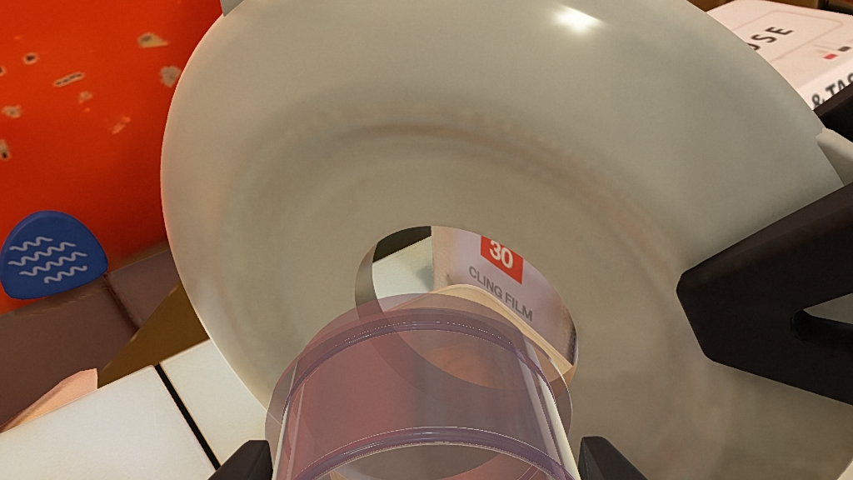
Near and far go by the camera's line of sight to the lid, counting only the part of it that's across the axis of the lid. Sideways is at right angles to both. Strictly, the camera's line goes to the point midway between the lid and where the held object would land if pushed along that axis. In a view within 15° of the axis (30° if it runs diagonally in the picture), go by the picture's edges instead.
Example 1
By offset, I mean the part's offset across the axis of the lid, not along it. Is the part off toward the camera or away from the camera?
toward the camera

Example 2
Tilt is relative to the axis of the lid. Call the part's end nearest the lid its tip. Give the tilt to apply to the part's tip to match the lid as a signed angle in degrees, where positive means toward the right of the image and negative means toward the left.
+23°

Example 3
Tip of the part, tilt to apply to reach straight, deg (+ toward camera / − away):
15°

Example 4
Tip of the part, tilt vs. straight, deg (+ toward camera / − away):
-15°
